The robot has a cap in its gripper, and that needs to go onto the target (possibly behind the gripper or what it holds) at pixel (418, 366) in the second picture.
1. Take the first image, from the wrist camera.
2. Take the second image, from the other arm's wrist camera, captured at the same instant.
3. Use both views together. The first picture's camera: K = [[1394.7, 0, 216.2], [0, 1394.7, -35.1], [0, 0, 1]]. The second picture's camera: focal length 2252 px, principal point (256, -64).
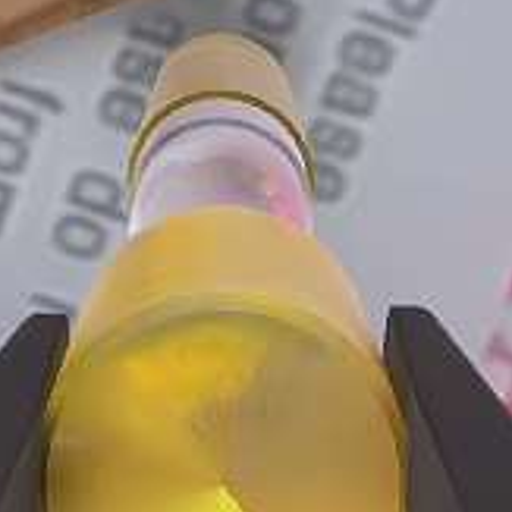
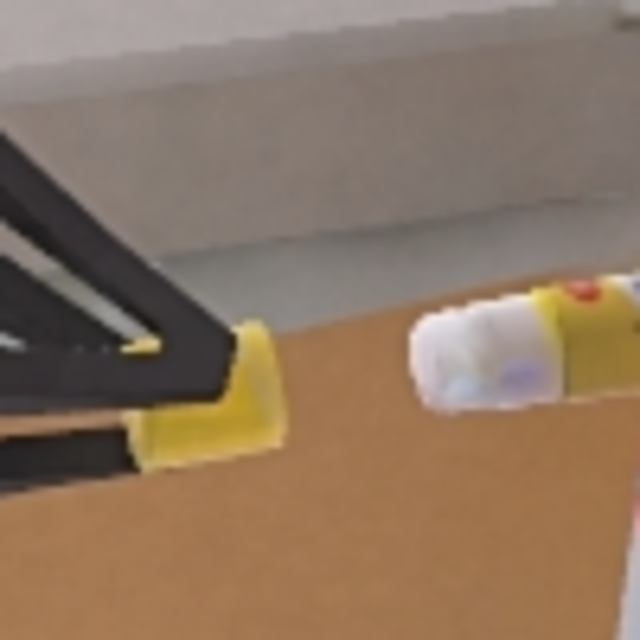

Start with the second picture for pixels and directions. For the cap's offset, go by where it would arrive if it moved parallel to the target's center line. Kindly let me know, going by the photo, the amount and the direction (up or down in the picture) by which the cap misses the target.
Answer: Up, 1 mm
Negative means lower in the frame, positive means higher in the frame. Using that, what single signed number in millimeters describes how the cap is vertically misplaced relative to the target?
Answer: +1 mm
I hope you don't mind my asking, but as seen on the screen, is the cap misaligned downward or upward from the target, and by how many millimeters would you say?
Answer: Upward, 1 mm
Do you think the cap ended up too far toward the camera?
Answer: No
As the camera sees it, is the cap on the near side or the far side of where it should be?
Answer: the far side
